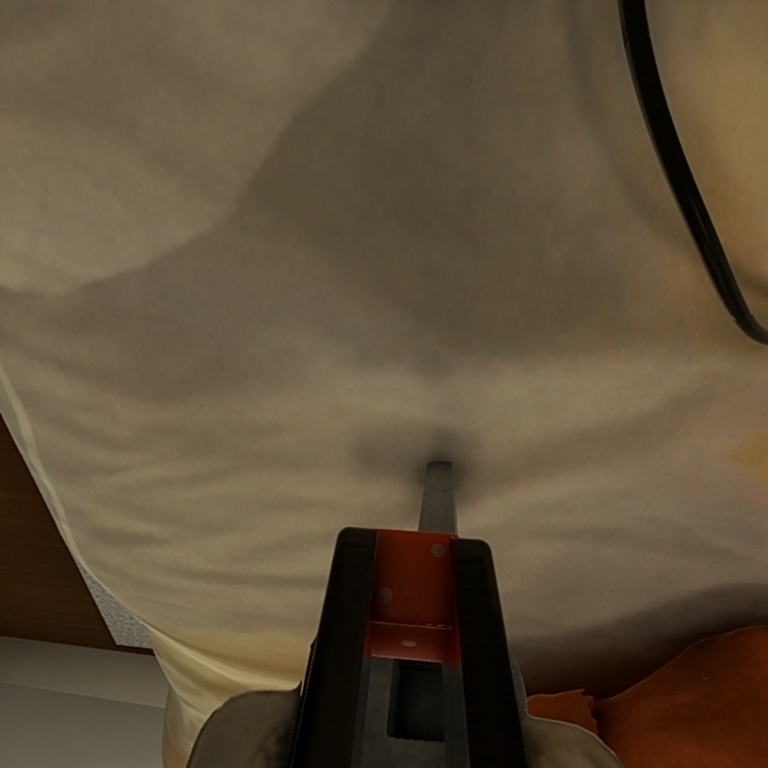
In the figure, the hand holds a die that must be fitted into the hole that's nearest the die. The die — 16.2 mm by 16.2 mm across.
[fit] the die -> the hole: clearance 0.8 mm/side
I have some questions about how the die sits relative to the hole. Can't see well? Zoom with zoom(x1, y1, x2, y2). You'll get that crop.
zoom(240, 438, 570, 768)
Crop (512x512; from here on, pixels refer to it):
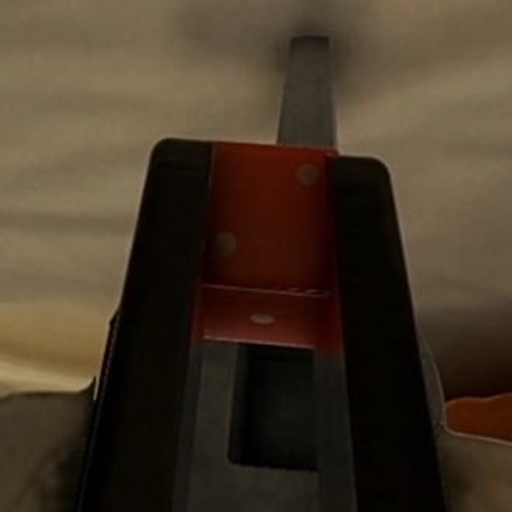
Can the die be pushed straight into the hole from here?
Not yet. Tilt the die's back end 8° left and 9° away from the camera, pivoting on its leading end. Move the die 0.6 mm left. Then push it straight in.
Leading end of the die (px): (263, 273)
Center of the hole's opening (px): (293, 396)
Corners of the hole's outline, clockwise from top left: (239, 330), (354, 335), (356, 474), (225, 464)
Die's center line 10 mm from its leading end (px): (265, 234)
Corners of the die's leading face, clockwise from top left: (203, 205), (329, 215), (331, 353), (188, 340)
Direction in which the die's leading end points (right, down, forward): [0.01, 0.75, 0.66]
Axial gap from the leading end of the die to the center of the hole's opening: 33.0 mm
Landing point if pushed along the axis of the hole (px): (297, 395)
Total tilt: 12°
